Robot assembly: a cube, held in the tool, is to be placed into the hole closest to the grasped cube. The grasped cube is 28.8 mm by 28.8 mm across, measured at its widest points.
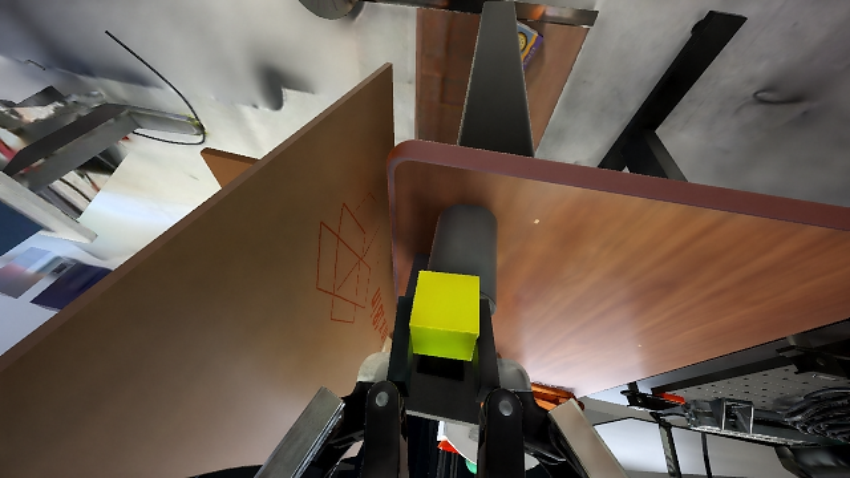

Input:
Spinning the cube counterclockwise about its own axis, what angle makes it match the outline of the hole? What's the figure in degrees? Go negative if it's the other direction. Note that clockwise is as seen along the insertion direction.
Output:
-2.4
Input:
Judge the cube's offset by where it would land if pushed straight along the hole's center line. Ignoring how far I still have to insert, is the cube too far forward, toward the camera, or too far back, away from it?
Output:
It's too far forward.
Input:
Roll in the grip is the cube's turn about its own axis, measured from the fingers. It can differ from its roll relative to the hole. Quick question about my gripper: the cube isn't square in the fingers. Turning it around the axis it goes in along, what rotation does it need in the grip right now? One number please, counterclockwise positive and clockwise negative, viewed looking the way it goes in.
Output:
4.7°
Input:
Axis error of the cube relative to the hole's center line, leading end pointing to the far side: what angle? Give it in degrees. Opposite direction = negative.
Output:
-4.9
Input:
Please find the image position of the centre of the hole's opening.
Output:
(442, 351)
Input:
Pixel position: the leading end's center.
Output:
(444, 329)
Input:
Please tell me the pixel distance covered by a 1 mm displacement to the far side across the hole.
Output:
1.6
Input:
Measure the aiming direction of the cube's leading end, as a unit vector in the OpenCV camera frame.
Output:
[0.02, 0.69, 0.72]
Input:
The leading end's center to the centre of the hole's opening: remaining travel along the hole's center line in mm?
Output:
Unclear from this far: probably 42 to 63 mm. A closer look would settle it.
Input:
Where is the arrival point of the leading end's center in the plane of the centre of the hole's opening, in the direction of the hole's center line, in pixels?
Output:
(442, 355)
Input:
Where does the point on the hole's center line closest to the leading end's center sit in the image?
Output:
(445, 324)
